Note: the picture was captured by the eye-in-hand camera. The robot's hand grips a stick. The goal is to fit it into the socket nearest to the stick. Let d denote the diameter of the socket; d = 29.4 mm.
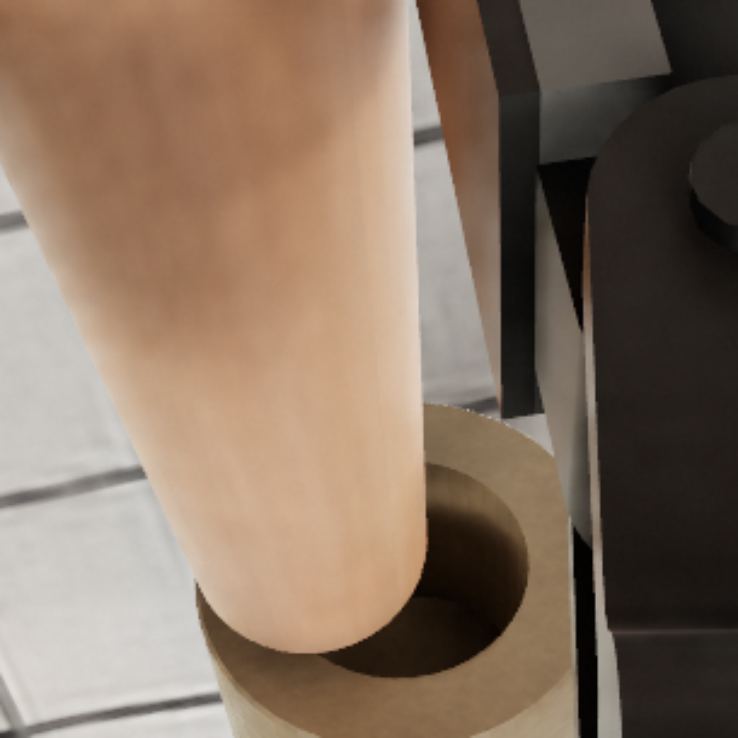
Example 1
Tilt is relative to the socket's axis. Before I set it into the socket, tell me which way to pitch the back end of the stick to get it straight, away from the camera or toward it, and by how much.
Away from the camera by 15.0°

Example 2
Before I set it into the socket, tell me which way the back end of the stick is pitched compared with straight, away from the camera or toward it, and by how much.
Toward the camera by 15.0°

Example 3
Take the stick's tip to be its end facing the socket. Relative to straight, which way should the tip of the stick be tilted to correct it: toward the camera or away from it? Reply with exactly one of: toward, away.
toward

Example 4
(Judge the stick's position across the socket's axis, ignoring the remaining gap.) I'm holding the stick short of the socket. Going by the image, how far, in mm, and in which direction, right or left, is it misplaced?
9.9 mm, left
